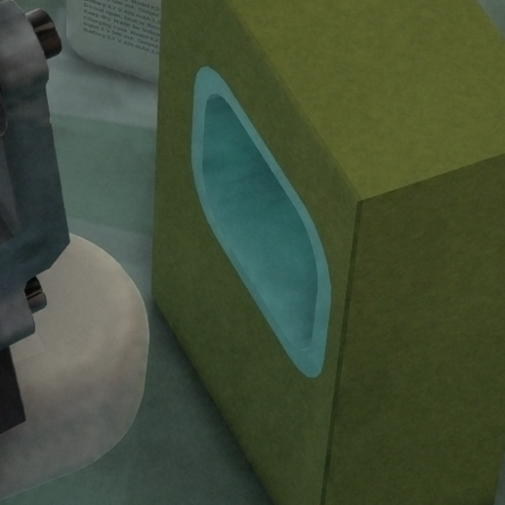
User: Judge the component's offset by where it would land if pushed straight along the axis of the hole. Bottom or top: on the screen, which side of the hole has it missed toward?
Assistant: bottom
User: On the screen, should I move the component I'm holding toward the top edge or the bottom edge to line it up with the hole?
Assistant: top
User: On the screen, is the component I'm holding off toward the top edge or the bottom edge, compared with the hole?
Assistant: bottom
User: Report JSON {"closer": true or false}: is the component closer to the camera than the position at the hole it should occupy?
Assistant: {"closer": true}
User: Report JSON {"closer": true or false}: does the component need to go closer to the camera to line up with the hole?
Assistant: {"closer": false}
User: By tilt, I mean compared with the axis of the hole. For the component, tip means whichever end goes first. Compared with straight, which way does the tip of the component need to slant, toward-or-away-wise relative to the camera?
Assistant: Toward the camera
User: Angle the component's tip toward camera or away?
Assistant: toward
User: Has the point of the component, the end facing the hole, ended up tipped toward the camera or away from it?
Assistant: Away from it
